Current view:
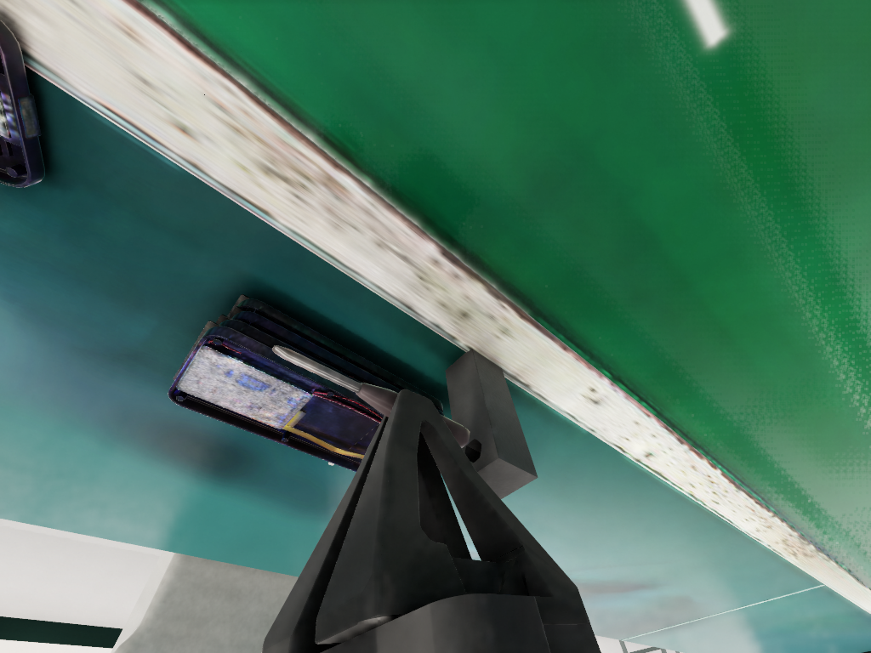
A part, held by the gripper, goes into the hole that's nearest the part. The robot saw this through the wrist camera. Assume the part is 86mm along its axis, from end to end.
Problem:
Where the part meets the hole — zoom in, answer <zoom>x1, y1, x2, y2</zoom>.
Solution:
<zoom>430, 400, 530, 500</zoom>
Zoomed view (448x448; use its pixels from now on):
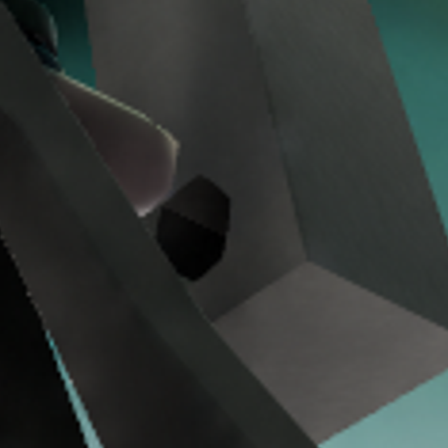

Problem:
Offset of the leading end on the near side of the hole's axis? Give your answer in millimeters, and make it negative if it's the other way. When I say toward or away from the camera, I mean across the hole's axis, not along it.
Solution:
6.4
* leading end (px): [153, 175]
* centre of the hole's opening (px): [191, 231]
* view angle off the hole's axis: 49.4 degrees
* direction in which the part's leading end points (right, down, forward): [0.76, 0.49, 0.43]
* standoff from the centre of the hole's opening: 12.5 mm
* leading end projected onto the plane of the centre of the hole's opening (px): [242, 219]
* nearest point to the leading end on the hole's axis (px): [102, 188]
